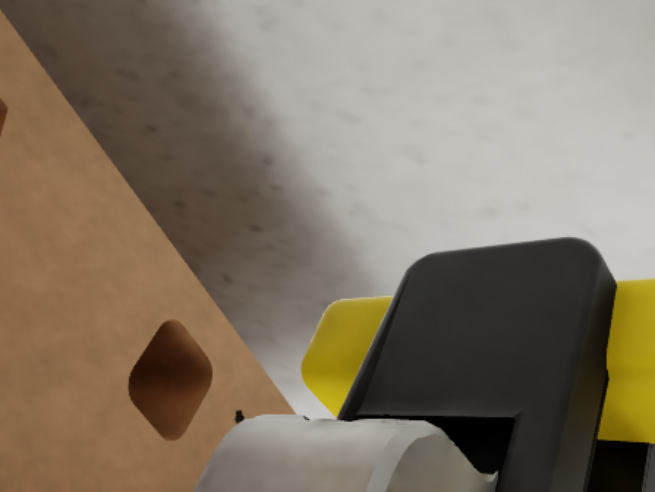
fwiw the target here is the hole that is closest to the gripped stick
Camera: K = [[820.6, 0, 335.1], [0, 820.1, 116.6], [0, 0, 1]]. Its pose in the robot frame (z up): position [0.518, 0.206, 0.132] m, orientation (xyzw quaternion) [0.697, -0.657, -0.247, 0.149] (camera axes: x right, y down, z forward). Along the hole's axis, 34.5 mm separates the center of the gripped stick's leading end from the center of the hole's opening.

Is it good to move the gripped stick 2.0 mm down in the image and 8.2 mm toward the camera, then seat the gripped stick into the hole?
No. That move goes the wrong way. Tilt the gripped stick's tail end 6° away from the camera, pivoting on its leading end. Roll it 5° clockwise, as seen from its tail end. Move the gripped stick 2.0 mm down in the image and 8.2 mm away from the camera. Then guide it straight in.
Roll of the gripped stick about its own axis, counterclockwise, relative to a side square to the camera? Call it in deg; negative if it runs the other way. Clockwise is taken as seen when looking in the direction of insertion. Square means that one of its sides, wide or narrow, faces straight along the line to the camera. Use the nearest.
-35
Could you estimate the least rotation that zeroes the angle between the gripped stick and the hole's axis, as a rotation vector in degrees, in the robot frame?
[4, 1, -4]
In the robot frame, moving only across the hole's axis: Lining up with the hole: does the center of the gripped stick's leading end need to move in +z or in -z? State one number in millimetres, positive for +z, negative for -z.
-3.6
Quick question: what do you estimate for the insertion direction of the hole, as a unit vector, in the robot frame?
[-0.45, 0.86, -0.23]
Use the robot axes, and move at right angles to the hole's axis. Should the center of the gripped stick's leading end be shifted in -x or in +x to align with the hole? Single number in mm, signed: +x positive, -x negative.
-6.3
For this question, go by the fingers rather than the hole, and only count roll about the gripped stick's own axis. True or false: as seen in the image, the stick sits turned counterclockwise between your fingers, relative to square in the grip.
True
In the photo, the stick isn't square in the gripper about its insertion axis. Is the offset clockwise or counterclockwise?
Counterclockwise
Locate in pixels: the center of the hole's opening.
(172,379)
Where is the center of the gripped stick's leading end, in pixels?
(331,362)
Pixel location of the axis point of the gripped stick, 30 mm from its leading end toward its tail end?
(565,360)
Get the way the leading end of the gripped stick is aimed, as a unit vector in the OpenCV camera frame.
[-0.77, 0.19, 0.62]
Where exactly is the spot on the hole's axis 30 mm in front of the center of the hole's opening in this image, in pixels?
(338,378)
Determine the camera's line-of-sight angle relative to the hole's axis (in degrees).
45°
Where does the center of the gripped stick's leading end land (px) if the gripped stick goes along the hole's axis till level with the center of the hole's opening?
(131,365)
